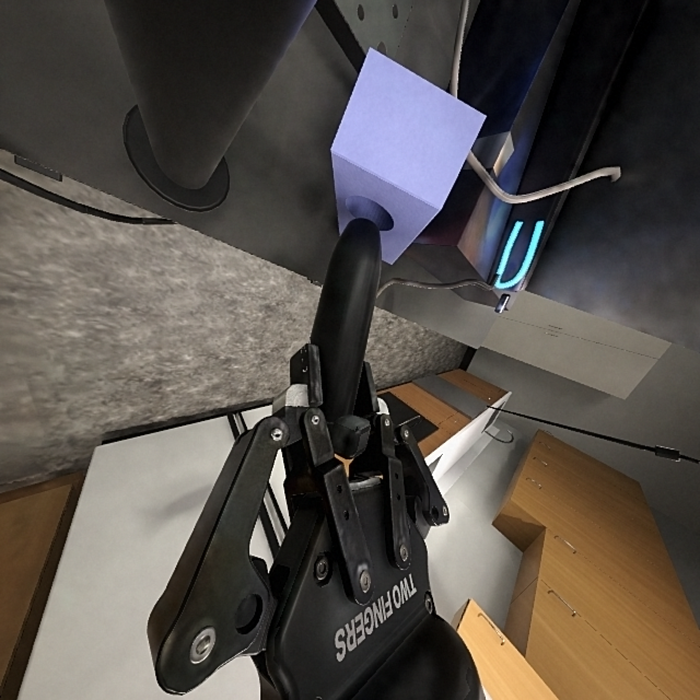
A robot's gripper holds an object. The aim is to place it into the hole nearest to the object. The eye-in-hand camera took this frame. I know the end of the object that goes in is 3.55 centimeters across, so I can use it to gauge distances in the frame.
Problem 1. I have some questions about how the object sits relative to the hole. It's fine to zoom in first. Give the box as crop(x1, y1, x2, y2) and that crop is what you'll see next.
crop(120, 130, 420, 430)
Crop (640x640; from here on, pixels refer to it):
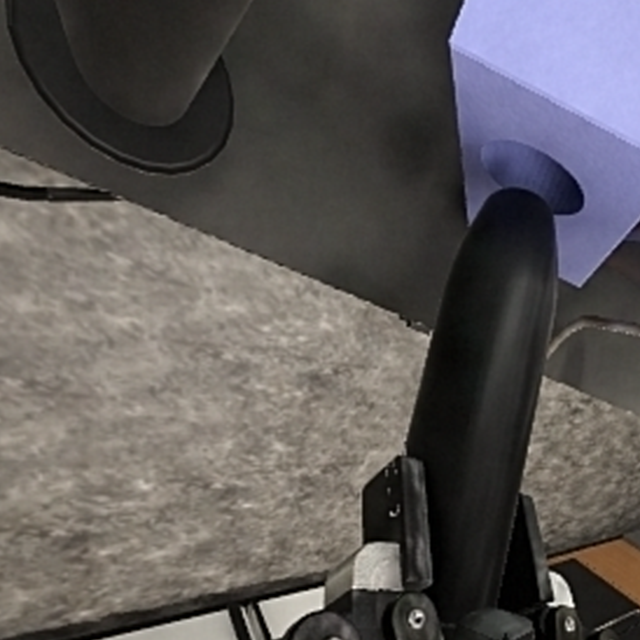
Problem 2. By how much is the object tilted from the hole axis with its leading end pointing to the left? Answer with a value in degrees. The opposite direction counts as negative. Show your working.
Leading end at (519, 212)
50 mm back along its center line: (489, 345)
If it were straight, that would be at (461, 346)
The difference has a component of 24.5 px to the right
At about 2.88 px/mm, that's 24.5 / 2.88 = 8.5 mm
Its tail end leans asin(8.5 / 50) = 10° that way, so its leading end points to the left
Answer: 10
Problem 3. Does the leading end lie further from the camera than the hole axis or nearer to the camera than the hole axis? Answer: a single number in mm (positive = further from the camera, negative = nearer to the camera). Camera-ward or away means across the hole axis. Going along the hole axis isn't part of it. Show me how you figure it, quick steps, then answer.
Leading end at (519, 212), hole at (532, 181)
Gap along the axis ≈ 8.7 mm
Pushed straight in, it lands at (530, 187)
Its miss has a component of 7.0 px further from the camera
Scale that way ≈ 1.36 px/mm
Offset = 7.0 / 1.36 = 5.1 mm
Answer: 5.1
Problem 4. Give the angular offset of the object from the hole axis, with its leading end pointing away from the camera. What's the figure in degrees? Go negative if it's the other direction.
19
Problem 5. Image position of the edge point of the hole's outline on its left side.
(481, 151)
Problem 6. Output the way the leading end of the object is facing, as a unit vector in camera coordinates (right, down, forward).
[0.21, -0.97, 0.13]
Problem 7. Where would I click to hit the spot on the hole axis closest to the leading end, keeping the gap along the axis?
(521, 206)
